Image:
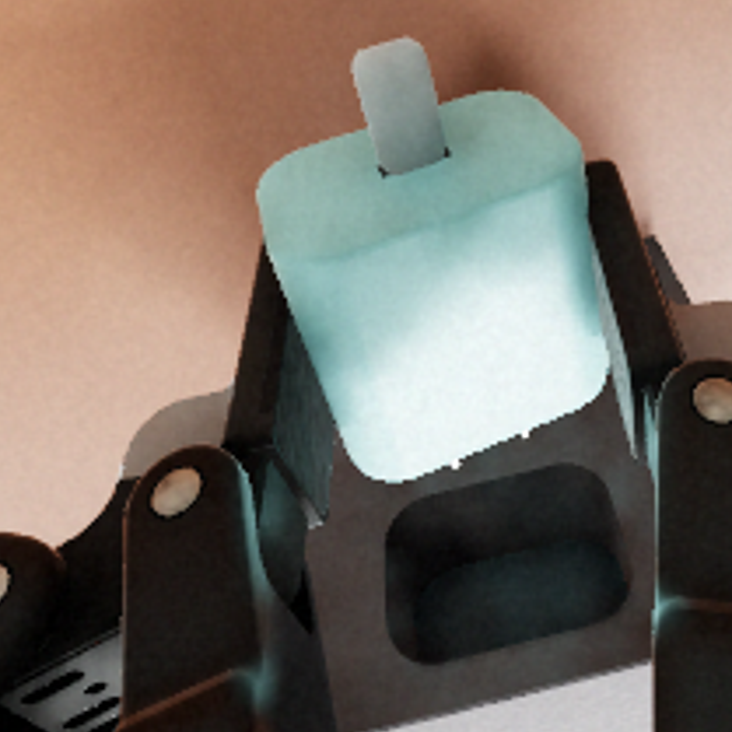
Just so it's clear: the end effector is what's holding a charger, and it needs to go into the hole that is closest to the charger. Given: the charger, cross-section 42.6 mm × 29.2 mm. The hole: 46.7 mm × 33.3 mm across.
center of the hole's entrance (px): [503, 554]
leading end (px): [486, 439]
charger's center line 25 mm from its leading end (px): [459, 335]
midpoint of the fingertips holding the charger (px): [449, 223]
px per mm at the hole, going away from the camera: 4.9
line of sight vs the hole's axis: 32°
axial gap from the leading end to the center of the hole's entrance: 32.3 mm
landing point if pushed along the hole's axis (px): [515, 547]

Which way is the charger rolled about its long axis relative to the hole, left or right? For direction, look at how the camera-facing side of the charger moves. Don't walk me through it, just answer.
right

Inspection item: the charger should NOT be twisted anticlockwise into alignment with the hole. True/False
True

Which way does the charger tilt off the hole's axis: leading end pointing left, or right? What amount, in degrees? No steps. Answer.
1° left

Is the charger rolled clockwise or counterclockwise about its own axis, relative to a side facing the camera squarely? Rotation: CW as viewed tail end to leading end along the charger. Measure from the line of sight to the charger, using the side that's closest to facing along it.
counterclockwise

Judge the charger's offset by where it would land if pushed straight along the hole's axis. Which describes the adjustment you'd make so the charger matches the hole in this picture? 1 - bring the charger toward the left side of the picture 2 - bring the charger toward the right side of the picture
1

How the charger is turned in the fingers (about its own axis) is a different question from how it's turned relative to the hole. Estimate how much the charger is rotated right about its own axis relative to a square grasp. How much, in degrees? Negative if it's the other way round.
16
